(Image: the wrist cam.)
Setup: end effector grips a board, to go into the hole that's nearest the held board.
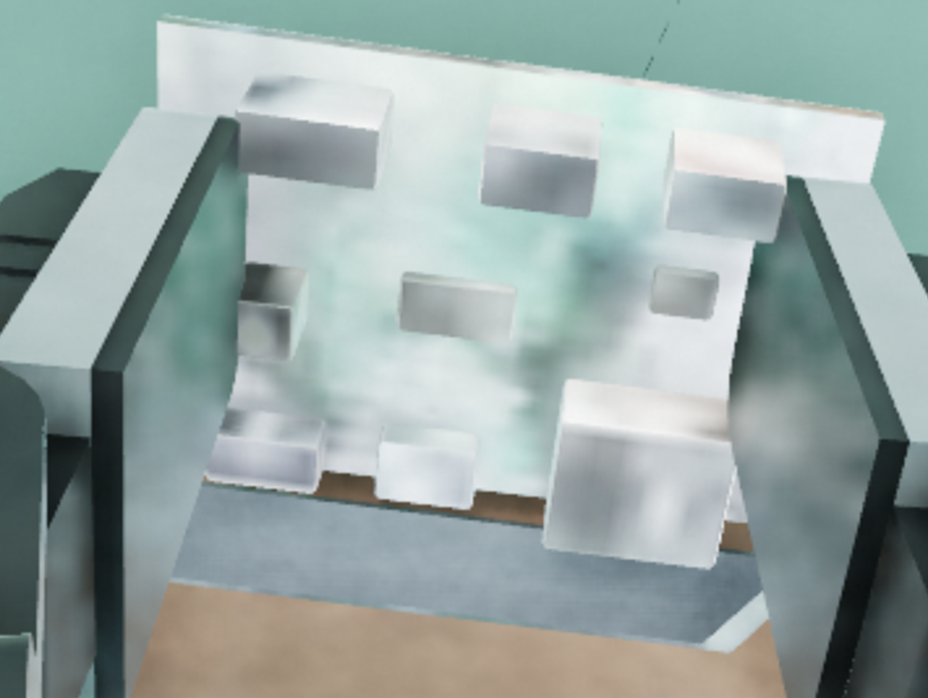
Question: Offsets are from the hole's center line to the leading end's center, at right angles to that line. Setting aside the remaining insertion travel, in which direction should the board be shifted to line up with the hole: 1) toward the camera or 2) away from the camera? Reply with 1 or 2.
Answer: 1
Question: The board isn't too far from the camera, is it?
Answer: Yes, it is.
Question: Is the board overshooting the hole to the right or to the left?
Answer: right
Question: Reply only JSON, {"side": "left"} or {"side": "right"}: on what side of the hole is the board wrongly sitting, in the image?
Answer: {"side": "right"}
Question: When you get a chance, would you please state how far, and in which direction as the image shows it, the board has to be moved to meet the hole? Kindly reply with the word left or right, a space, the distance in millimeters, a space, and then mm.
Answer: left 2.2 mm
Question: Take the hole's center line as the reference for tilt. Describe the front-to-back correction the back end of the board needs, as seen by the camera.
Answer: Leaning away from the camera
